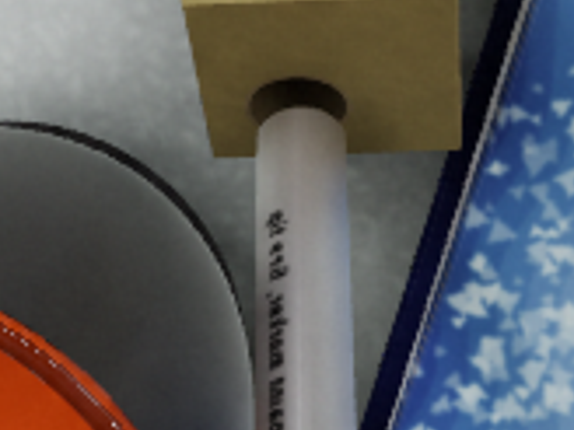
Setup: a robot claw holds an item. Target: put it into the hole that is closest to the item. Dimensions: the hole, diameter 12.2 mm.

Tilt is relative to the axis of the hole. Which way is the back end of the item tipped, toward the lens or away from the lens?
Toward the lens
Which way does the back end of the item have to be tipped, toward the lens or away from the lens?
Away from the lens
